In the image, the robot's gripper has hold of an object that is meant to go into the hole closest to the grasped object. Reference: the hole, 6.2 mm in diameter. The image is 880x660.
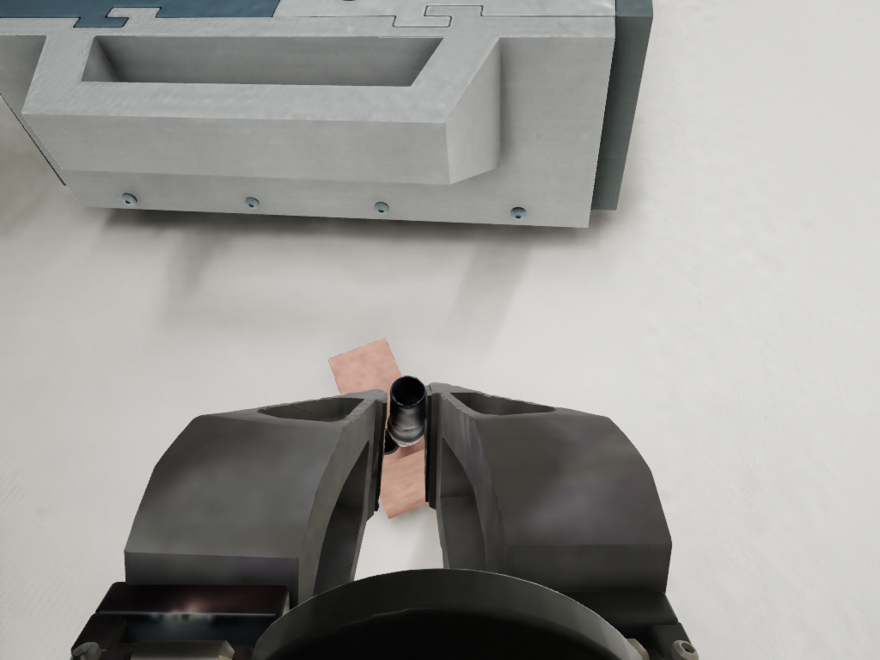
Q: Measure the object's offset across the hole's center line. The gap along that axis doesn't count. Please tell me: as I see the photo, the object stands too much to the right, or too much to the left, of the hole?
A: Too much to the right
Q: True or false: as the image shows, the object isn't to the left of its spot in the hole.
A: True
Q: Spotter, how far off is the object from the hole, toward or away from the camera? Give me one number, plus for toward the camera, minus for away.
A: +2 mm
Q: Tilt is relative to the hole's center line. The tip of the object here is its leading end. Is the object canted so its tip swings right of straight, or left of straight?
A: Left
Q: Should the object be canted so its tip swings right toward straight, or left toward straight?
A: Right
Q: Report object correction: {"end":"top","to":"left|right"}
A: {"end":"top","to":"left"}
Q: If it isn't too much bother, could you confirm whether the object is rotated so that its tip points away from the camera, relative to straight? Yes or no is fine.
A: Yes
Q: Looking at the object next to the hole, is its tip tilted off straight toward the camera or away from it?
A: Its tip is tilted off away from the camera.
